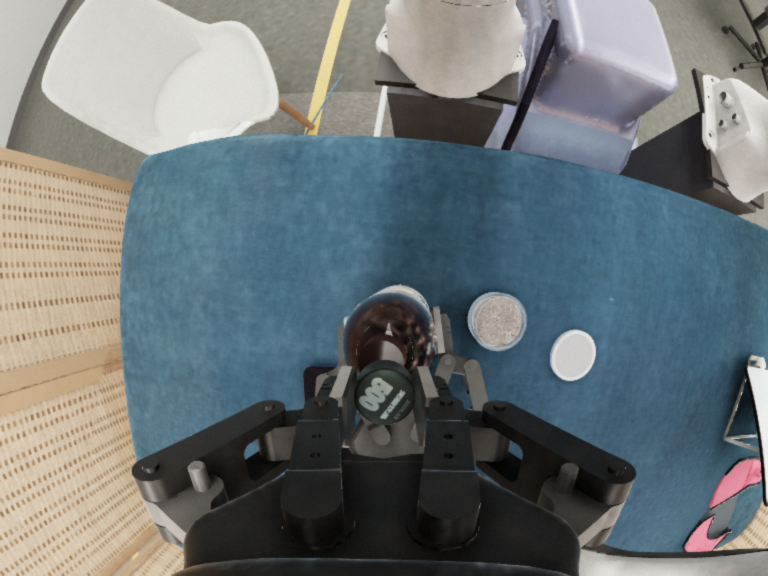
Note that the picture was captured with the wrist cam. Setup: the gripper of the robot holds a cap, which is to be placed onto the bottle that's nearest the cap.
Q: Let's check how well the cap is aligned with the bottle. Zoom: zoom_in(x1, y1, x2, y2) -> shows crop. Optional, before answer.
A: zoom_in(320, 320, 450, 450)
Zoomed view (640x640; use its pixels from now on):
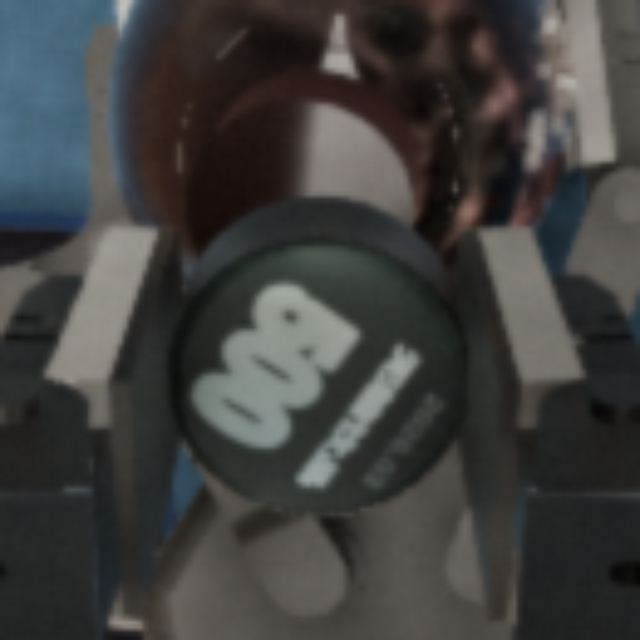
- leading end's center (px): (319, 328)
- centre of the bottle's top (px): (298, 212)
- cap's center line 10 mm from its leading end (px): (318, 364)
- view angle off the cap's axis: 20°
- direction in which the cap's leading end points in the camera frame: [0.01, -0.05, 1.00]
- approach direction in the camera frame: [0.10, -0.04, 0.99]
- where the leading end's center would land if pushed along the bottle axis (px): (327, 299)

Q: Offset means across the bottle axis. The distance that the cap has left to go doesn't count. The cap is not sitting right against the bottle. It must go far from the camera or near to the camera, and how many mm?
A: Near to the camera, by 8 mm.
